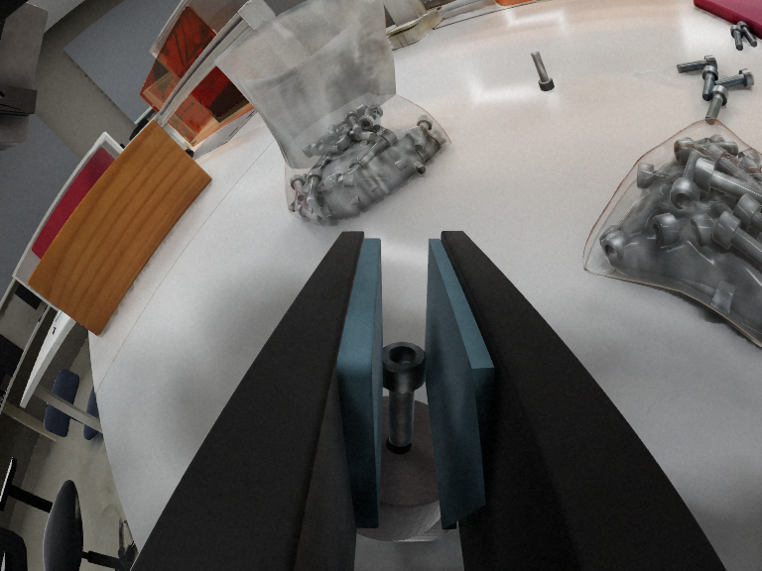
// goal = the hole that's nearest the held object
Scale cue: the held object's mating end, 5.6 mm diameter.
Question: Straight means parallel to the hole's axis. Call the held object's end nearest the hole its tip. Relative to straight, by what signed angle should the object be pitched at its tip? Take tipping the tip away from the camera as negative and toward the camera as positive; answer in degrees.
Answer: +2.5°

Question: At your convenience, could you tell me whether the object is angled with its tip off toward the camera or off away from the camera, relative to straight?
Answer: Away

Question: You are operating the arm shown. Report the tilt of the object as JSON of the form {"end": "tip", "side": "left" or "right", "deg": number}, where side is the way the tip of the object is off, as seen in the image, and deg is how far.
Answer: {"end": "tip", "side": "right", "deg": 8.7}

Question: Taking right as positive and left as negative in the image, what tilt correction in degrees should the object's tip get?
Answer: -8.7°

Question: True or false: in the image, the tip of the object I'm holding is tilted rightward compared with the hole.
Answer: True
